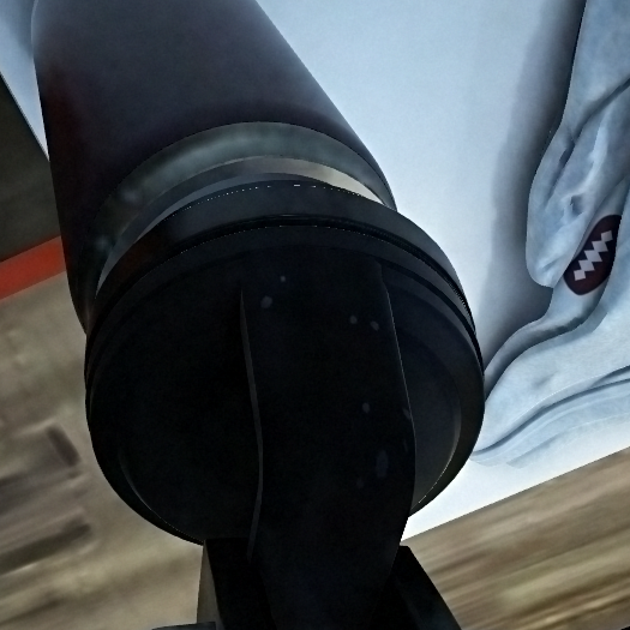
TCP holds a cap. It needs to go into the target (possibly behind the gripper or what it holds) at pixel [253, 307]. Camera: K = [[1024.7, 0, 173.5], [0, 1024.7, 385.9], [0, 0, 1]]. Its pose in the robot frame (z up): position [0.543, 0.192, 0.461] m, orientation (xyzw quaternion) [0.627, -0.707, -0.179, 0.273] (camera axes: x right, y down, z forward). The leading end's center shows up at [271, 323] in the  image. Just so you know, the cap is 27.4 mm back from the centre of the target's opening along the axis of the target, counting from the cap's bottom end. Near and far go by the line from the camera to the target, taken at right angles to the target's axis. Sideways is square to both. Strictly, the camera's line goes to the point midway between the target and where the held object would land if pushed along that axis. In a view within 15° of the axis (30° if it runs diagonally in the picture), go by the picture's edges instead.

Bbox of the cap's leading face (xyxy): [107, 179, 438, 439]
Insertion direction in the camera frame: [-0.16, -0.60, 0.79]
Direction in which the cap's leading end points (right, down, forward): [-0.01, -0.67, 0.74]
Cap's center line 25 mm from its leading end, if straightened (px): [302, 394]
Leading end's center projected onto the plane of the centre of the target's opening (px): [244, 259]
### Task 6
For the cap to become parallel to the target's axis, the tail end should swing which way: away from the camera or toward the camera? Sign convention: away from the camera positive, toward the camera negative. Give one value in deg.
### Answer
-2
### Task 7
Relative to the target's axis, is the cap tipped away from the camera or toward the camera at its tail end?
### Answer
Away
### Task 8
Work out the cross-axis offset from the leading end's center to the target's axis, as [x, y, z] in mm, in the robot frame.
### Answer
[-13.8, -2.1, 0.0]
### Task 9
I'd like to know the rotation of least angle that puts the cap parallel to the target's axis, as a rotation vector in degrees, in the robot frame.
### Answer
[9, 5, 0]
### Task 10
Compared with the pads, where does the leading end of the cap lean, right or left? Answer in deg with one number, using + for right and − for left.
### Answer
0
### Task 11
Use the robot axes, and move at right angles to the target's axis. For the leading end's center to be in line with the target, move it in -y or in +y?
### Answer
-y
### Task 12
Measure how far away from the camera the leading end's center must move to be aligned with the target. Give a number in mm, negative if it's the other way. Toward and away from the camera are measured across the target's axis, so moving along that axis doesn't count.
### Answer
13.8
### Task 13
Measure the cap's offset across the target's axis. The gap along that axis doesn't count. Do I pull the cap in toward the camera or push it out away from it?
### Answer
Push it out away from the camera, 13.8 mm.
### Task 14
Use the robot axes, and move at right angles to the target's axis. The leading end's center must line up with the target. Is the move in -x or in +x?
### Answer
-x
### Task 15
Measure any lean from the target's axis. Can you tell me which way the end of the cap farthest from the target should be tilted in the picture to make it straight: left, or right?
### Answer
Right
